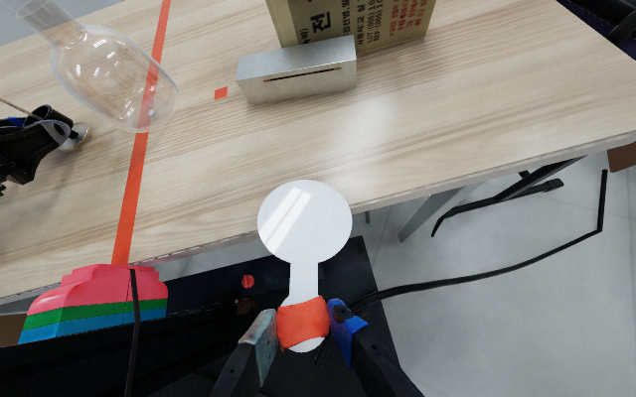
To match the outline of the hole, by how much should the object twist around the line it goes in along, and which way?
Anticlockwise, 13.2°.
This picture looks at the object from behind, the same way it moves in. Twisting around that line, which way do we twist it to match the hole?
Counterclockwise.
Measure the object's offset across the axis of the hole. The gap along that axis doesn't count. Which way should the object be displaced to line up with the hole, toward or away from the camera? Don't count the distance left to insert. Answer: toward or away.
away
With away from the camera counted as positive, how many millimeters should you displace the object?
2 mm
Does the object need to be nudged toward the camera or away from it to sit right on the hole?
Away from it
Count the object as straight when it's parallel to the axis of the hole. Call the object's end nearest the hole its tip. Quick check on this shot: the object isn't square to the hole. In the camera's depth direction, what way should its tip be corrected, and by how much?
Toward the camera, 10.6°
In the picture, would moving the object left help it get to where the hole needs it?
Yes
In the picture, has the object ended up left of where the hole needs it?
No
